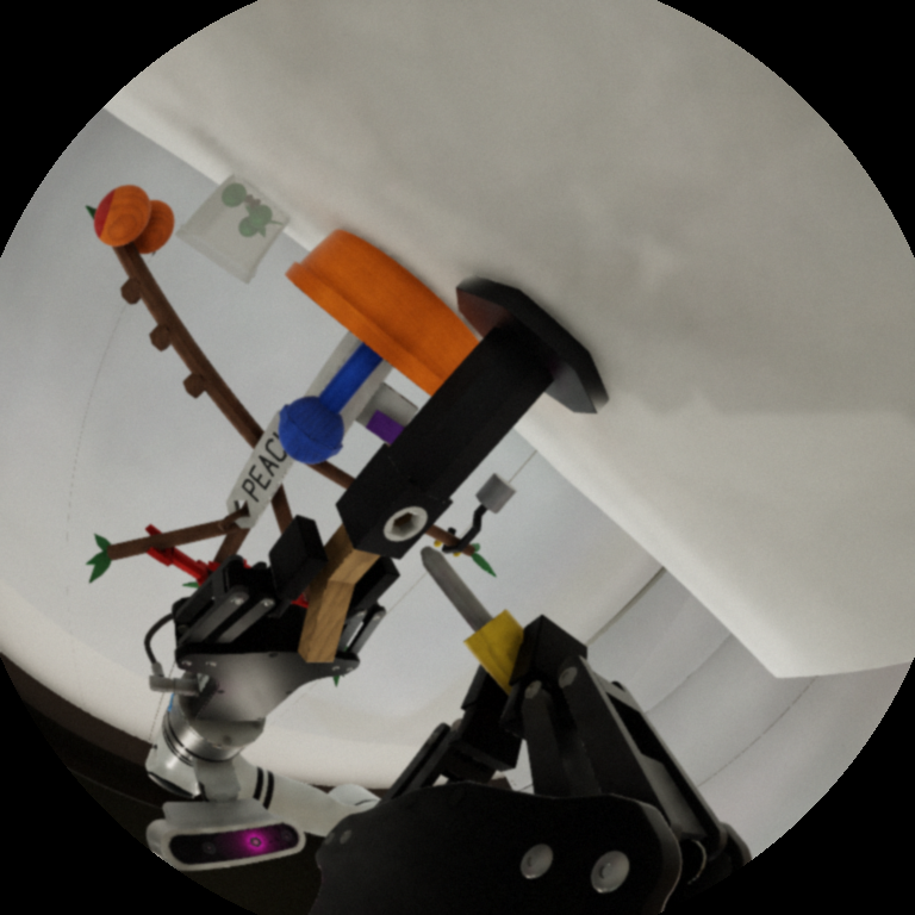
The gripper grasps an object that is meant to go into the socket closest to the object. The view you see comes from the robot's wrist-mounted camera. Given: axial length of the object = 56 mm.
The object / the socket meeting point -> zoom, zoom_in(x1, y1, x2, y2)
zoom_in(360, 500, 510, 650)
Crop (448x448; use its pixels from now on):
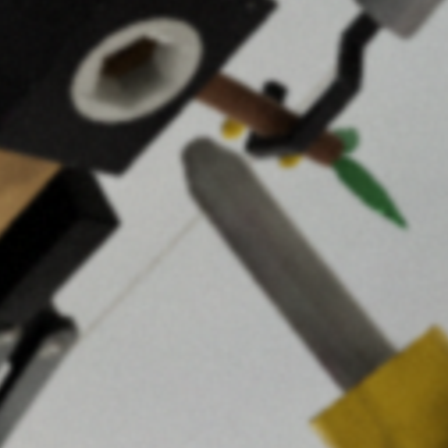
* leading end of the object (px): x=192, y=144
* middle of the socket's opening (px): x=137, y=72
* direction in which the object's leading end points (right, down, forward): [-0.61, -0.68, 0.42]
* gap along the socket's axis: 7.6 mm
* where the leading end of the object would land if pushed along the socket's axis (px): x=158, y=90

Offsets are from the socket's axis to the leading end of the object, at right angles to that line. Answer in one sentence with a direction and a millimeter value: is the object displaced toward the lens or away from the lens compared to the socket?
It is displaced 4.4 mm away from the lens.

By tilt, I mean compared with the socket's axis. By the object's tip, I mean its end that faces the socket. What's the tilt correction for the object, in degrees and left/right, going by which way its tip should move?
4° right

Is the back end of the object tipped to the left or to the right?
right

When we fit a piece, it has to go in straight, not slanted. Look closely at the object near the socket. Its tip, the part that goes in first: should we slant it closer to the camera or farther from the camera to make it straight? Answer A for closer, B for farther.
B

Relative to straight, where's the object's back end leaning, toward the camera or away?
It's leaning away from the camera.
